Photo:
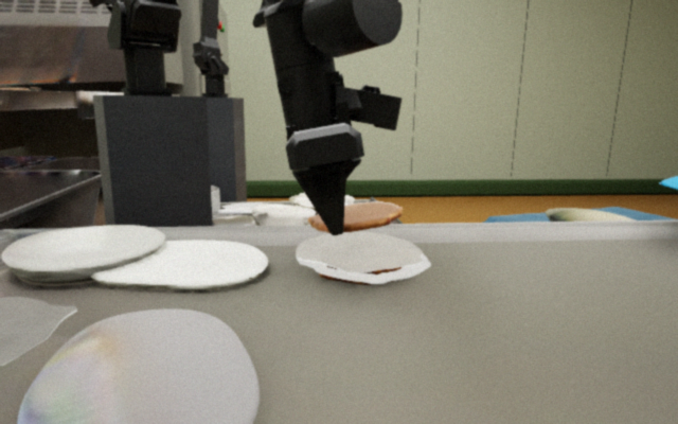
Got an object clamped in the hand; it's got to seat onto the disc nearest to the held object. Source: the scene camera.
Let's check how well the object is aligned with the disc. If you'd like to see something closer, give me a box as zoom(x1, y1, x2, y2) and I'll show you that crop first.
zoom(240, 120, 470, 350)
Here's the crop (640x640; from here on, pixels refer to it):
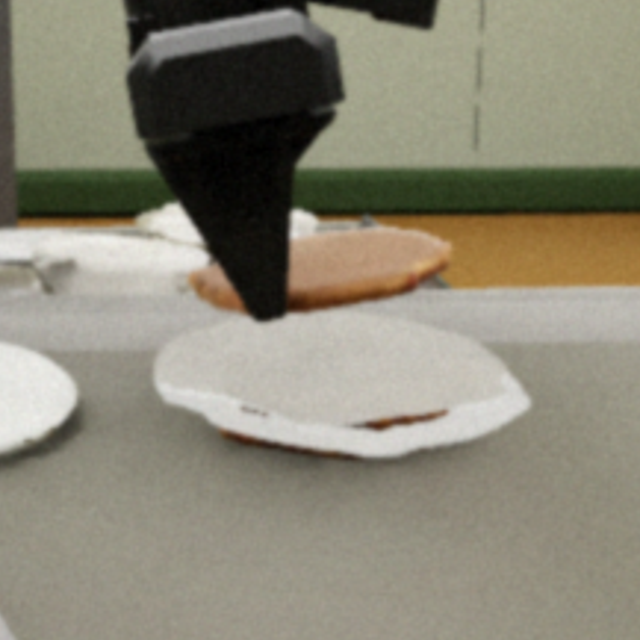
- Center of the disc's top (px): (330, 358)
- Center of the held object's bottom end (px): (318, 278)
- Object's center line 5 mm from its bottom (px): (316, 265)
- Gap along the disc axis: 29 mm
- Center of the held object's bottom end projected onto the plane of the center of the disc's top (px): (317, 352)
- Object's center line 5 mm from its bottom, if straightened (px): (319, 265)
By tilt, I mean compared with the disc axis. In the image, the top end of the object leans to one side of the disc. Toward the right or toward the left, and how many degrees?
Toward the left, 10°
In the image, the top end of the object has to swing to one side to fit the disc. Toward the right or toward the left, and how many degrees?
Toward the right, 10°
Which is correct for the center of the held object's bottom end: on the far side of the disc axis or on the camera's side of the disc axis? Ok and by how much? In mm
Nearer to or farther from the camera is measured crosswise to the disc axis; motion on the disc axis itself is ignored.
Hard to tell from this view: somewhere between 4 mm to the camera's side and 12 mm to the far side. A closer look or another angle would help.
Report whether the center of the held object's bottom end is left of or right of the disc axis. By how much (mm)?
5 mm left
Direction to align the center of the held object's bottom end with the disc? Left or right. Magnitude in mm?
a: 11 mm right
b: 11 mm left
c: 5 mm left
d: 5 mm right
d
